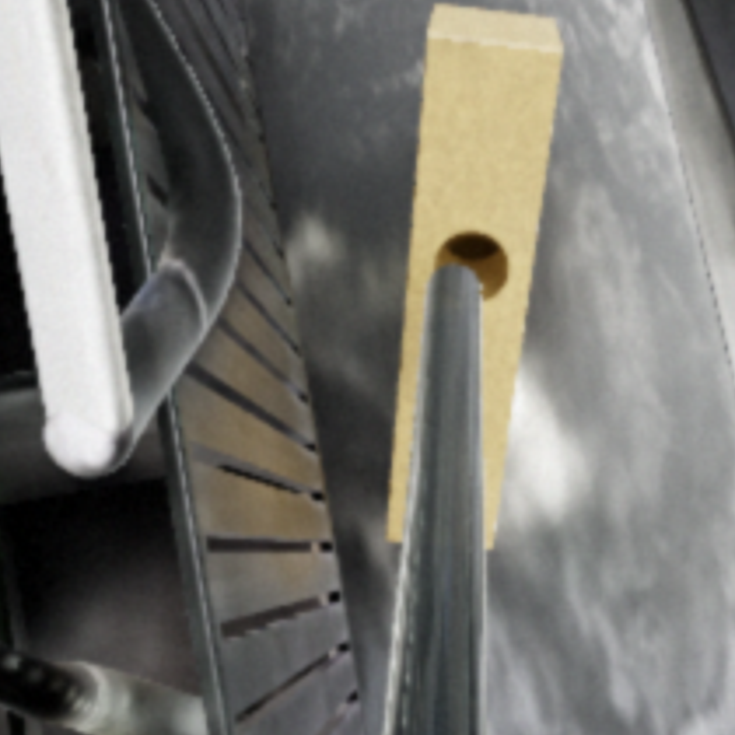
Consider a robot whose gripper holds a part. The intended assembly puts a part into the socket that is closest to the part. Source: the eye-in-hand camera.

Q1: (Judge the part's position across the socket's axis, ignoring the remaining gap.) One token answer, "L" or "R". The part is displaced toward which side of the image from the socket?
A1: L
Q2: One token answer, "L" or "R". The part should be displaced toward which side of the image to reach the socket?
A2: R
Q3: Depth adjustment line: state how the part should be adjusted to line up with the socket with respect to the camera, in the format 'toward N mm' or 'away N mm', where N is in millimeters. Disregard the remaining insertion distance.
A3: toward 3 mm
